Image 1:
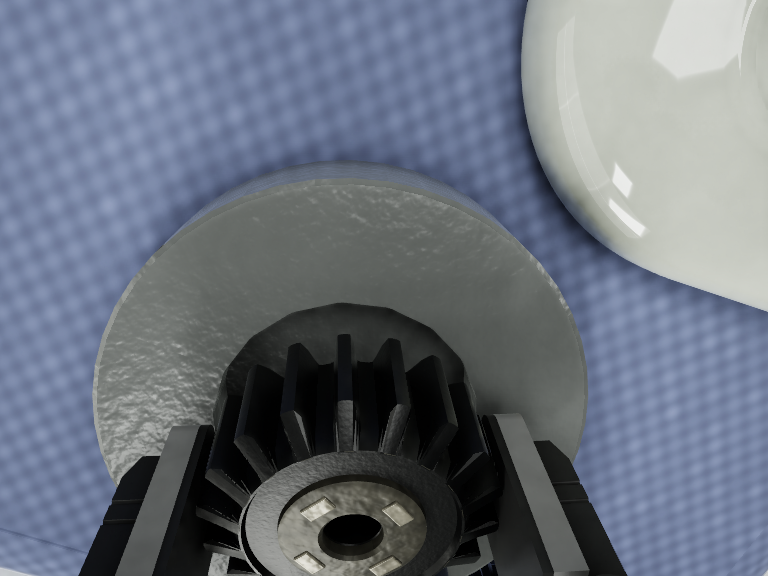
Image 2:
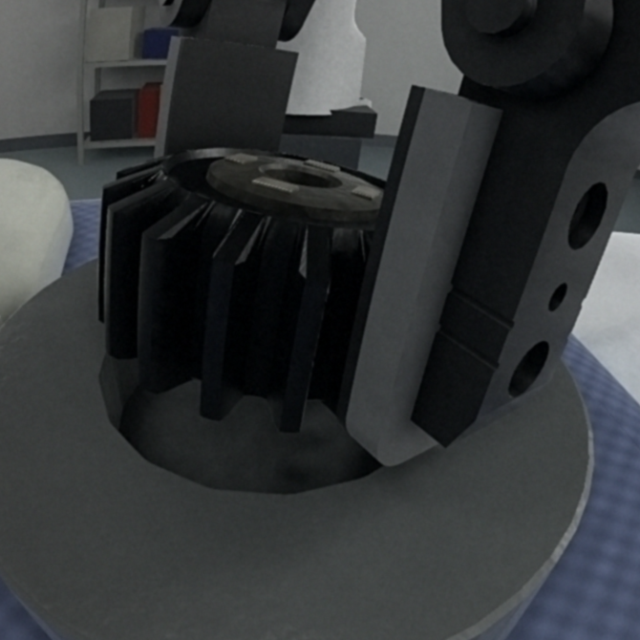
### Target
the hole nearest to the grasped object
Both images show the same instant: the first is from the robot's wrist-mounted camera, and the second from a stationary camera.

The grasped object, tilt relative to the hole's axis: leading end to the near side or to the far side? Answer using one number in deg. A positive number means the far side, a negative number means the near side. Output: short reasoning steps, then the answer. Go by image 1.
If it were straight, the grasped object would be seen about 35° from end-on
It's seen about 43° from end-on
Its rear end leans 43 - 35 = 8° to the far side, so its leading end points to the near side
Answer: -8
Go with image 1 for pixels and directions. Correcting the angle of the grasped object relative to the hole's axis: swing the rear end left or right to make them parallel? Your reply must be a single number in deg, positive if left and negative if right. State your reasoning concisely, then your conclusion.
Leading end at [350, 441]
20 mm back along its center line: [352, 525]
If it were straight, that would be at [351, 511]
The difference has a component of 1.0 px right
At about 5.95 px/mm, that's 1.0 / 5.95 = 0.2 mm
Its rear end leans asin(0.2 / 20) = 1° that way, so its leading end points left
Answer: 1
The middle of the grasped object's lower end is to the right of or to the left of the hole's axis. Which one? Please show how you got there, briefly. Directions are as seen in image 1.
Leading end at [350, 441], hole at [347, 424]
Gap along the axis ≈ 5.3 mm
Pushed straight in, it lands at [350, 426]
Its miss has a component of 2.9 px right
Scale that way ≈ 4.85 px/mm
Offset = 2.9 / 4.85 = 0.6 mm
Answer: right
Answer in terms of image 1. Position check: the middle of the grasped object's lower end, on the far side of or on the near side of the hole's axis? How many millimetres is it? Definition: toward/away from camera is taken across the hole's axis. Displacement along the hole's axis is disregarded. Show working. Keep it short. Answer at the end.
Image 1: leading end at [350, 441], hole at [347, 424]
Image 2: leading end at [272, 322], hole at [271, 354]
Let g be the gap along the axis, d the offset away from image 1's camera, and s the offset to the right in image 1
s ≈ 0.6 mm
In image 1 it looks 3.2 mm out along the axis: 0.55 g + 0.84 d = 3.2
In image 2 it looks 4.7 mm out along the axis: 0.8 g + 0.31 d + 0.51 s = 4.7
Solving: g = 5.4 mm, d = 0.3 mm
Answer: 0.3 mm to the far side
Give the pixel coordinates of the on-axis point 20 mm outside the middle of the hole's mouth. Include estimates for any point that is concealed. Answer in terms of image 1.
[347, 488]
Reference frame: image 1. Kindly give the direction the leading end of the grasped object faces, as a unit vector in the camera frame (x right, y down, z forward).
[-0.07, -0.49, 0.87]
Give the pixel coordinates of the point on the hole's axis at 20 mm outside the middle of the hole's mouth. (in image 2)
[275, 234]
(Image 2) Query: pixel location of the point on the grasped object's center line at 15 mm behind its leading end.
[289, 227]
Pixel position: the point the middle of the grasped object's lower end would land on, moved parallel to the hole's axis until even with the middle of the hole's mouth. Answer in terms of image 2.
[272, 351]
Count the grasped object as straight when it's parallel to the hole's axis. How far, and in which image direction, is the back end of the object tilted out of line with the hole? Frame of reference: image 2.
7° to the right
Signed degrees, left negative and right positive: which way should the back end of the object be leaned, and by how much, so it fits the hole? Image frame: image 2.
-7°
